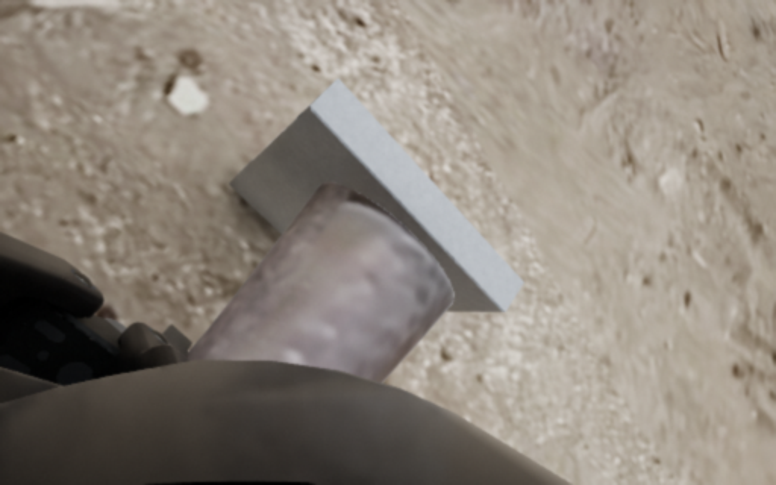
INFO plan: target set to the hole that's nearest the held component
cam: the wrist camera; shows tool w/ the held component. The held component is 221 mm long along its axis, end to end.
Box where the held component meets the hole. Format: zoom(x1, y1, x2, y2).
zoom(190, 40, 620, 470)
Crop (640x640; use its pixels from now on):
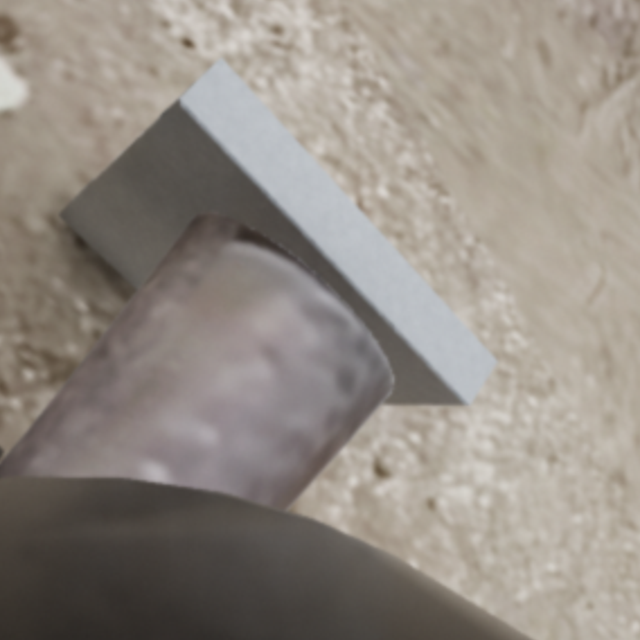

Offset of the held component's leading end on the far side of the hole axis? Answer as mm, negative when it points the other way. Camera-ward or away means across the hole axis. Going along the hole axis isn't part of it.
-33.7

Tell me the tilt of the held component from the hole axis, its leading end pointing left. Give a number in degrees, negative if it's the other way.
-0.7
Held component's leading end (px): [292, 305]
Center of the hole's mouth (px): [294, 301]
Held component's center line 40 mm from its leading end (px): [173, 451]
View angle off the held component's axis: 67.8 degrees
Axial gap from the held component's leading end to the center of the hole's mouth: 15.4 mm
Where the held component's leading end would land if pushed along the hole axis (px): [332, 255]
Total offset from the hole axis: 33.7 mm
